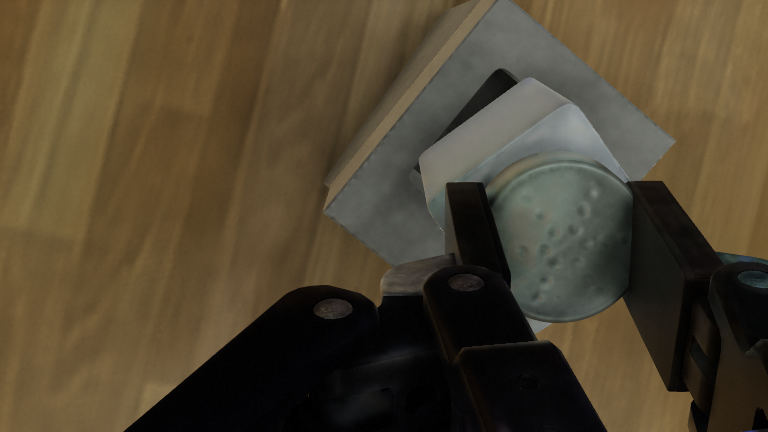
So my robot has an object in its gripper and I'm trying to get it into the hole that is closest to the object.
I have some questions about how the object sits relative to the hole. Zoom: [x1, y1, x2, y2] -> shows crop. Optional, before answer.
[290, 0, 680, 390]
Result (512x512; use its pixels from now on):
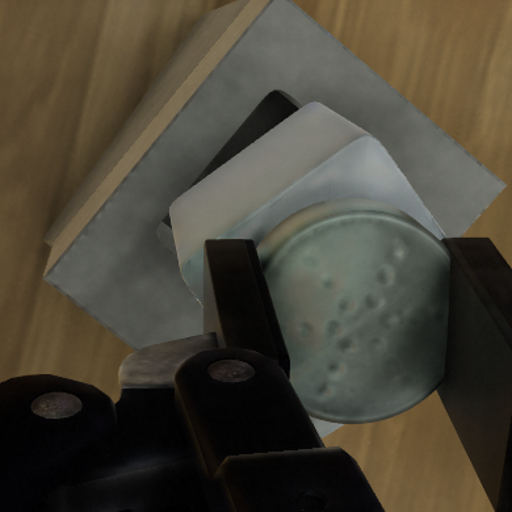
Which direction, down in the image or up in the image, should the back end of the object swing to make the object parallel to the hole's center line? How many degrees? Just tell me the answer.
Up, 1 degree
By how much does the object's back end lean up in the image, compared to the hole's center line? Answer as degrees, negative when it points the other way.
-1
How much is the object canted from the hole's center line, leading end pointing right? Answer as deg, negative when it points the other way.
0
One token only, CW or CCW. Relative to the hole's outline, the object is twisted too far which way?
CW
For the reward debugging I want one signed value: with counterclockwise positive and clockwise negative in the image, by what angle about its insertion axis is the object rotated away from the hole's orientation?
-14°
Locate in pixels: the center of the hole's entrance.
(287, 221)
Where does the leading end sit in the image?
(293, 226)
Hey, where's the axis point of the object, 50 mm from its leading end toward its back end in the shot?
(338, 293)
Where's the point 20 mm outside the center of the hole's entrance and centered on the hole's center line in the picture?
(301, 240)
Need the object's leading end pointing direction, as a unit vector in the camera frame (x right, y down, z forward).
[0.00, -0.24, 0.97]
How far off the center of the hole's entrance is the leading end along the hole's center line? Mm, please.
Hard to tell from nearly end-on: roughly 0 to 19 mm. A side view would help.
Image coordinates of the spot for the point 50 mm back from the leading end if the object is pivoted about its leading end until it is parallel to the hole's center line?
(338, 285)
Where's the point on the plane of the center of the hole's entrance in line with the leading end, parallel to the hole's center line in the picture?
(287, 219)
